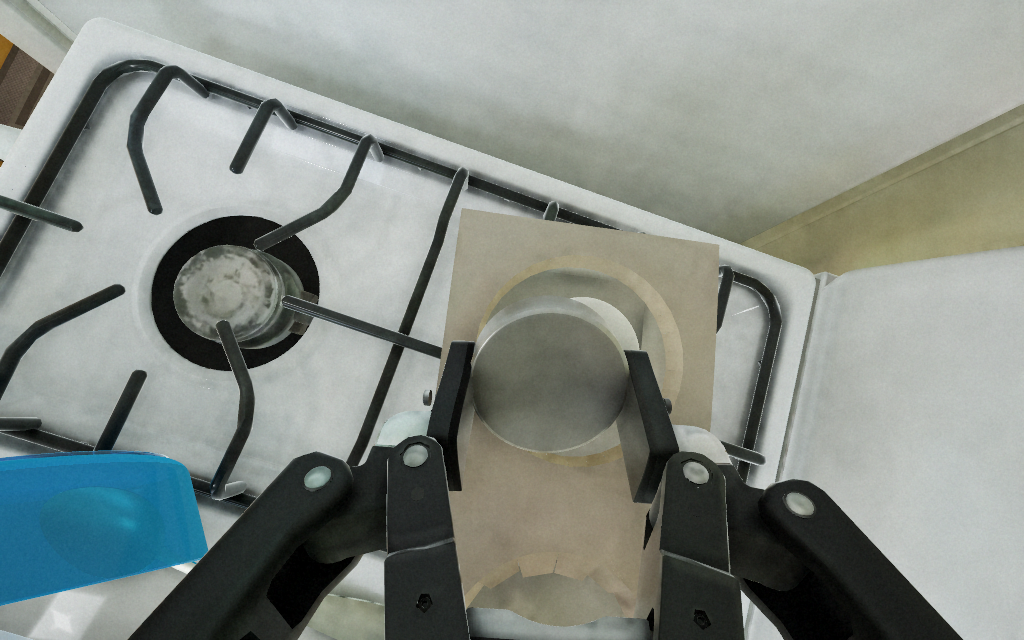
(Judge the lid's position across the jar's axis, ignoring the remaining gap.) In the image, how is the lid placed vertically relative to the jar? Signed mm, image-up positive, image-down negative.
-4.8 mm
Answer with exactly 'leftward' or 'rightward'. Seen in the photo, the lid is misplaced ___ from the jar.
leftward
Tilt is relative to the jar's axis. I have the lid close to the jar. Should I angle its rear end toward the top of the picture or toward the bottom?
Top
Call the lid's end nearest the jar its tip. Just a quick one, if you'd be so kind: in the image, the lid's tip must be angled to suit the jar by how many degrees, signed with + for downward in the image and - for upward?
+26.9°
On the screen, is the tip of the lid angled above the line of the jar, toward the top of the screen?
Yes
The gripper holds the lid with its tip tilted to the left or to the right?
The tip is tilted to the right.
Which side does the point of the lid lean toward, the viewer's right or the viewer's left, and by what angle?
The viewer's right, 6.3°
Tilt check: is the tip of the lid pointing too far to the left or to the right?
right
